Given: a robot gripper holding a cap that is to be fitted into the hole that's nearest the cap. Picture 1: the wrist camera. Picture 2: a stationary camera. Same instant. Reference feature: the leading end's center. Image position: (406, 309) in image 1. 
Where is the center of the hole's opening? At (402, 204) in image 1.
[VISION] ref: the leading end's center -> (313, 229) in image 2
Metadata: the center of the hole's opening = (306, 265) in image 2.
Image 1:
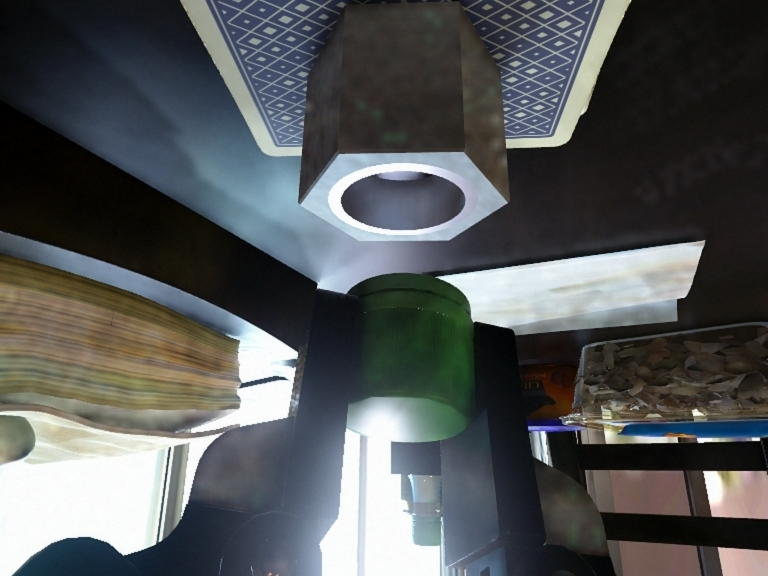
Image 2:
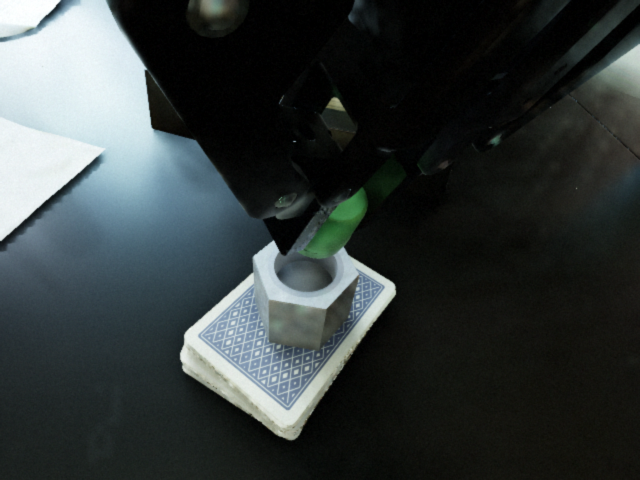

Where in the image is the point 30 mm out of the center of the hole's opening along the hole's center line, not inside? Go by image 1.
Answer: (402, 340)
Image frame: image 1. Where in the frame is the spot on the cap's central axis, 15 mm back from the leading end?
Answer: (403, 380)
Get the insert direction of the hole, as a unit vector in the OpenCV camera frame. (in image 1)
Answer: [0.01, -0.95, 0.32]
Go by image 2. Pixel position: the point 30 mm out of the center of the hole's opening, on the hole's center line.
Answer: (311, 214)
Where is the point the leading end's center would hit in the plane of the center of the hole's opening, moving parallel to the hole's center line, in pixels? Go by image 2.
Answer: (308, 269)
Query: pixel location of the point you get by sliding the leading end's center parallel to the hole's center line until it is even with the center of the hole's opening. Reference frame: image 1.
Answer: (406, 199)
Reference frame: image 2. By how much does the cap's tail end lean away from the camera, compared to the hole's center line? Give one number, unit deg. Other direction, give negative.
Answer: -8
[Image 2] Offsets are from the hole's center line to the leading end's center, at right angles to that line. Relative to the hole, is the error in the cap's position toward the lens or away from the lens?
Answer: Toward the lens
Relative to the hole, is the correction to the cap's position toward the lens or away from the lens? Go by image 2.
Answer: Away from the lens
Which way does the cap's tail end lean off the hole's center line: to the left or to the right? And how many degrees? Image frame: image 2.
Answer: 14° right
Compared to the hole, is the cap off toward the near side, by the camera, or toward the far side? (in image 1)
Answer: Toward the near side, 2.1 mm.
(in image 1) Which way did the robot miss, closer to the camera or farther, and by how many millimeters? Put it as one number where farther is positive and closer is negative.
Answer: -2.1 mm
